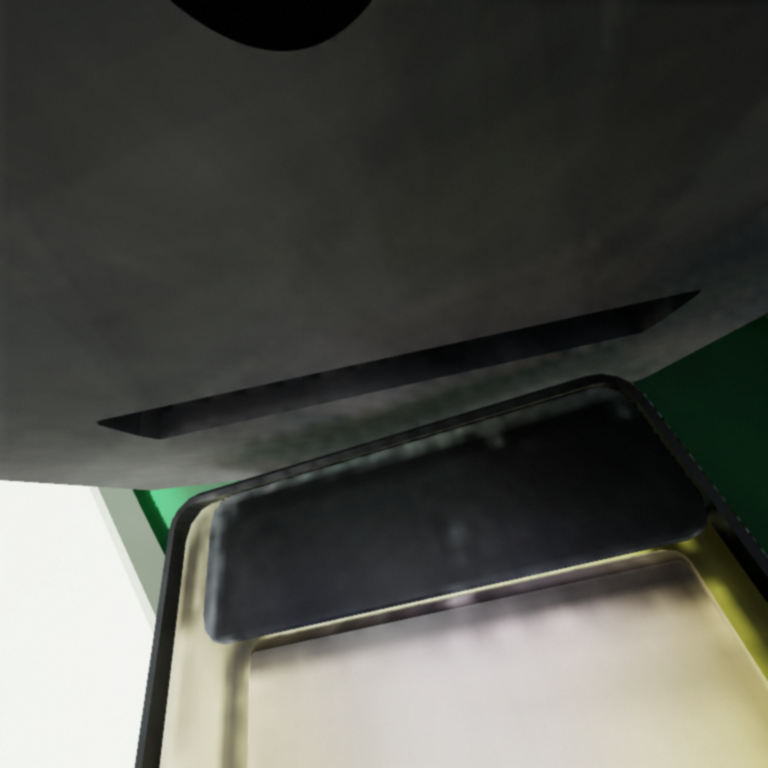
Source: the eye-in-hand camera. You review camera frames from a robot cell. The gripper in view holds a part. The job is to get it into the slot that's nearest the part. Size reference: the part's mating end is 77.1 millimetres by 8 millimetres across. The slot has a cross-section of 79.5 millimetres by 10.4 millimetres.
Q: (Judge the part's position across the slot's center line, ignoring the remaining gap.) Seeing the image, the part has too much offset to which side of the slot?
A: The left
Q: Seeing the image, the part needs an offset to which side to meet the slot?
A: The right
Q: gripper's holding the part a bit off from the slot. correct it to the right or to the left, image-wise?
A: to the right
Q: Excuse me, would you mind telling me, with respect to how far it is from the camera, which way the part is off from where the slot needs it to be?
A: Too far from the camera
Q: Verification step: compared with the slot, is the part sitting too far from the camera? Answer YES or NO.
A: YES
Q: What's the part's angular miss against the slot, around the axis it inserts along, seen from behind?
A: 10.9 degrees counterclockwise
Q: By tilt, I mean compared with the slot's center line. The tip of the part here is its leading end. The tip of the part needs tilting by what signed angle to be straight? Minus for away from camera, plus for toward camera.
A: +7.4°
